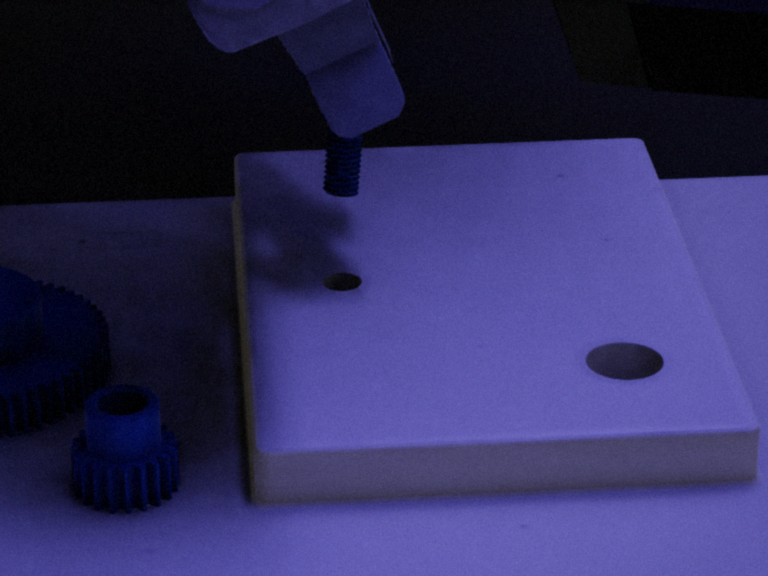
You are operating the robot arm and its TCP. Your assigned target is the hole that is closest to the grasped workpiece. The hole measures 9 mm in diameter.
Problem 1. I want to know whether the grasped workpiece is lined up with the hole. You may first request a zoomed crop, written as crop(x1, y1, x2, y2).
crop(220, 110, 450, 340)
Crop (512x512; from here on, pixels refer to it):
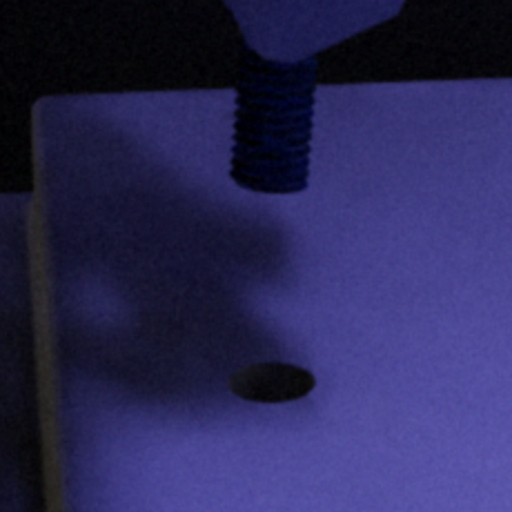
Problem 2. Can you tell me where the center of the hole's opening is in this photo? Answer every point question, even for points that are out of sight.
(271, 381)
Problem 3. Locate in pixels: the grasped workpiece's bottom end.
(268, 182)
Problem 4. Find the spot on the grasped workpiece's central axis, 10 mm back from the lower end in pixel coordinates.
(276, 88)
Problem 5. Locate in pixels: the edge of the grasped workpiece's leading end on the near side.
(269, 194)
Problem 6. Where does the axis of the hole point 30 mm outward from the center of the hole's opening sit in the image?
(267, 119)
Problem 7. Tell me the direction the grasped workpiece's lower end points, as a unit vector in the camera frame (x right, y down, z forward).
[-0.09, 0.94, 0.32]
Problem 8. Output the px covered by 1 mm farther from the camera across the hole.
4.4
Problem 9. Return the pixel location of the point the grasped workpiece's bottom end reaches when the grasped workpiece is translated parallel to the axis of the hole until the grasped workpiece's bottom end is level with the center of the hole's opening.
(271, 379)
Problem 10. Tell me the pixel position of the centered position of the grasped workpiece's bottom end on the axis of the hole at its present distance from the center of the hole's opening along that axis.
(268, 185)
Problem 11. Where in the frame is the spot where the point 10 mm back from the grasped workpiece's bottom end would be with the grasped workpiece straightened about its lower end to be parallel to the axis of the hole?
(266, 93)
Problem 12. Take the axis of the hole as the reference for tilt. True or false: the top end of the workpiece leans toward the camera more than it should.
False
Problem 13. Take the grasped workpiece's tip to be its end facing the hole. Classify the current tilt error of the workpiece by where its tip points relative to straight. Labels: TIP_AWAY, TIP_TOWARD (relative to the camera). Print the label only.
TIP_TOWARD
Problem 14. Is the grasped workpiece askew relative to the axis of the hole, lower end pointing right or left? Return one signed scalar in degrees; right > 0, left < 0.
-5
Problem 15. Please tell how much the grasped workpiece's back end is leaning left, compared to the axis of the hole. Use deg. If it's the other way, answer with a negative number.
-5
